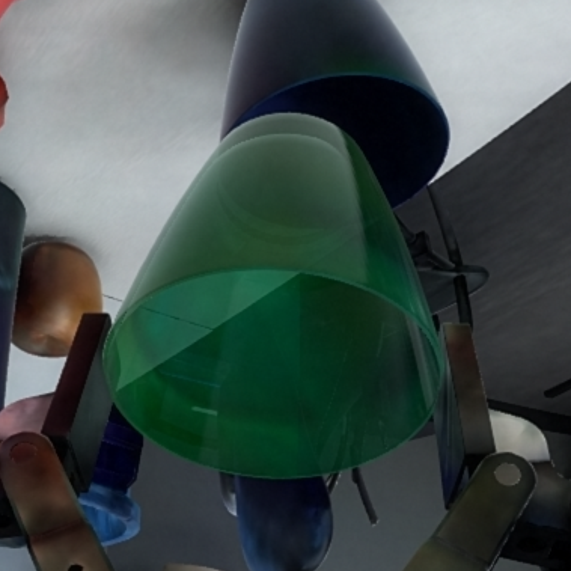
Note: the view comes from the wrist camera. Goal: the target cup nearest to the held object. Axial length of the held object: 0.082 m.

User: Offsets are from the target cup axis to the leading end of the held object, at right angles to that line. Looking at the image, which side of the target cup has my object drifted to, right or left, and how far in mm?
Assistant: Left, 16.2 mm

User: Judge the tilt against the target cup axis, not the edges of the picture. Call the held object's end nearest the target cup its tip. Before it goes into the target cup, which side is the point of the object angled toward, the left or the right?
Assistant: It's angled toward the right.

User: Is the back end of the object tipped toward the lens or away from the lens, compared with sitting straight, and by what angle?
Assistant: Toward the lens, 17°

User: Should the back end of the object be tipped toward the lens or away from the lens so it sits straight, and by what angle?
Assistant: Away from the lens, 17°

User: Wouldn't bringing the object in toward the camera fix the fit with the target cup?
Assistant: No

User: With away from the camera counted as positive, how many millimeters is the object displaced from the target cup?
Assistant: -7.4 mm

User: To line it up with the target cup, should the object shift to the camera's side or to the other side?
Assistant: the other side
